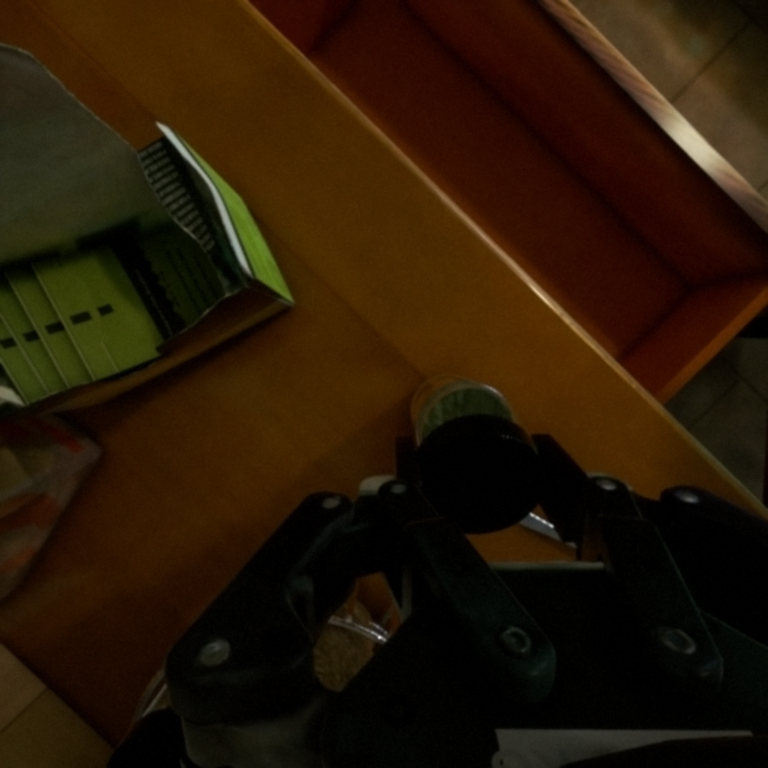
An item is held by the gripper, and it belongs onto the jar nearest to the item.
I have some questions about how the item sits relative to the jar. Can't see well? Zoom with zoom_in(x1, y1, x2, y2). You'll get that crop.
zoom_in(360, 340, 600, 580)
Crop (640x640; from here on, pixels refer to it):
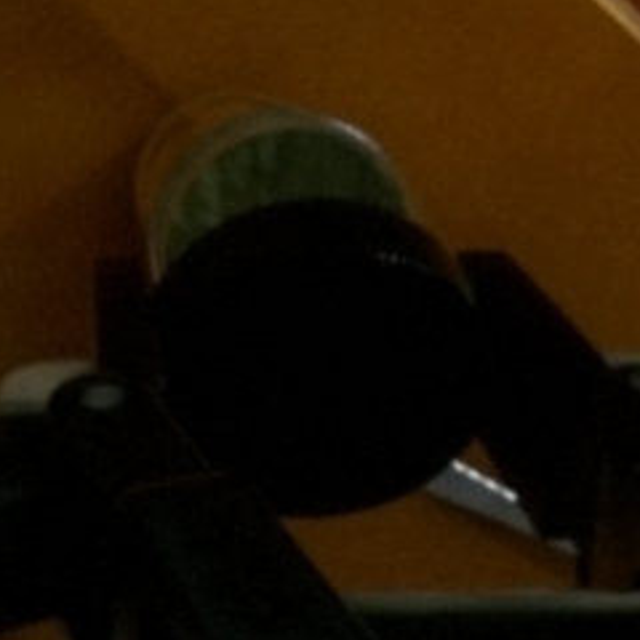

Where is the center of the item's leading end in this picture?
(305, 335)

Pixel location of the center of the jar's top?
(288, 247)

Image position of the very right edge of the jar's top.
(409, 248)

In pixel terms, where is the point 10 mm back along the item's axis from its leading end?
(318, 384)

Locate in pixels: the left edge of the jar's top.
(168, 247)

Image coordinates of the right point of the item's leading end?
(470, 334)

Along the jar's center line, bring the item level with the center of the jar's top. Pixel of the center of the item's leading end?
(280, 300)

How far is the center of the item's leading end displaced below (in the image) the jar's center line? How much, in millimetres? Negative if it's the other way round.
8.3

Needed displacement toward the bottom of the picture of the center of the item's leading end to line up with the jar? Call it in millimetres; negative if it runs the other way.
-8.3

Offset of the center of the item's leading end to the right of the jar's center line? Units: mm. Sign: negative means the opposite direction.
-1.2

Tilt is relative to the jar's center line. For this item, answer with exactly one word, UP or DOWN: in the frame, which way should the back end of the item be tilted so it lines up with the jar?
UP

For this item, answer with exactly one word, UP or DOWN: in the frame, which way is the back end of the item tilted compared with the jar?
DOWN
